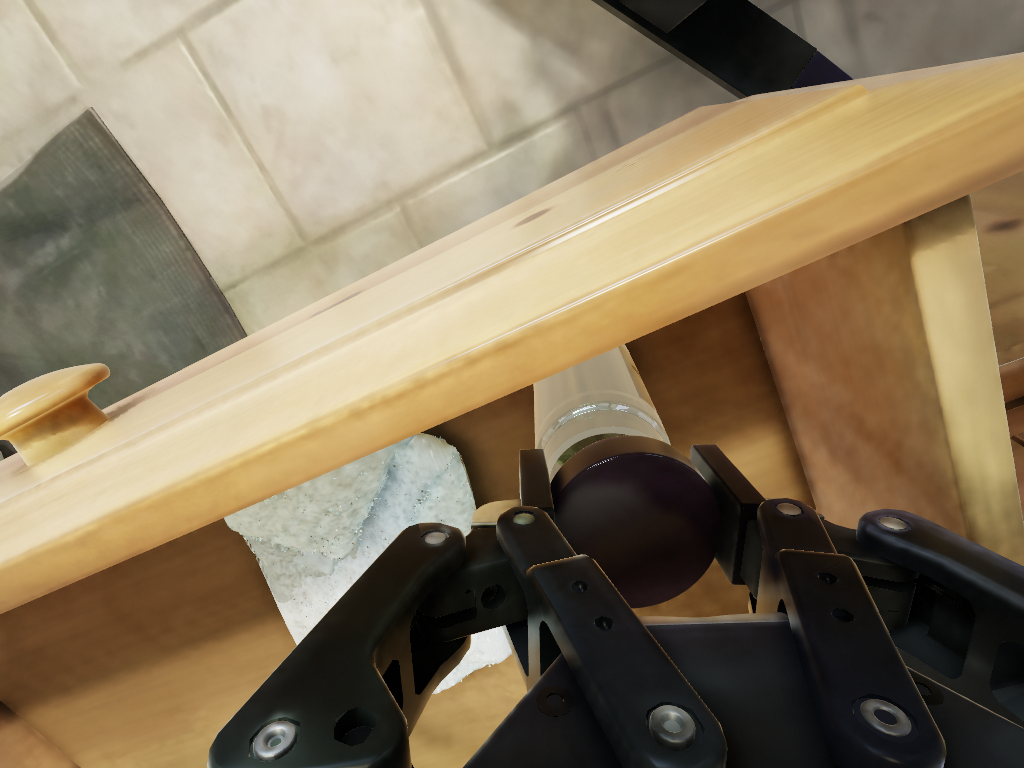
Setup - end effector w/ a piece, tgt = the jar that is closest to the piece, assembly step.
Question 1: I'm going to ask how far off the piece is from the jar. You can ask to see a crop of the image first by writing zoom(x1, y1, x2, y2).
zoom(420, 350, 680, 610)
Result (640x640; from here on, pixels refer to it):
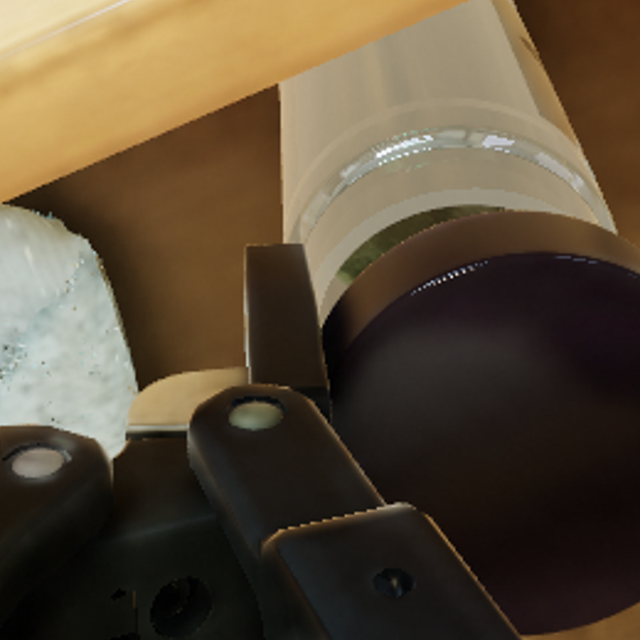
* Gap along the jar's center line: 10.6 mm
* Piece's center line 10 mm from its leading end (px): (524, 445)
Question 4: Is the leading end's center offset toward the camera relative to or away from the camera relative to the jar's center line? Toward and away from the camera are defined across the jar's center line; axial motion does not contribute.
Away
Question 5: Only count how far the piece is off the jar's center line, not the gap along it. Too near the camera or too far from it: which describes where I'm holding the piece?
Too far from it.
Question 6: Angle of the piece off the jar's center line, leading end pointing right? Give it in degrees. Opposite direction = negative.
-4
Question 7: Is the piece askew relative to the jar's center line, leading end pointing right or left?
Left
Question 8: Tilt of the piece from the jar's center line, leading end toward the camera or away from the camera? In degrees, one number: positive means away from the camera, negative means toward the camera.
7
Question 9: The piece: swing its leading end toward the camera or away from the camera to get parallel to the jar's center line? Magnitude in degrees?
7 deg toward
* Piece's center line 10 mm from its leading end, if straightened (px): (519, 456)
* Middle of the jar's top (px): (463, 335)
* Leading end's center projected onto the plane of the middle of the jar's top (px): (491, 341)
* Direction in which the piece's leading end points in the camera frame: [-0.01, -0.28, 0.96]
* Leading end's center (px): (505, 397)
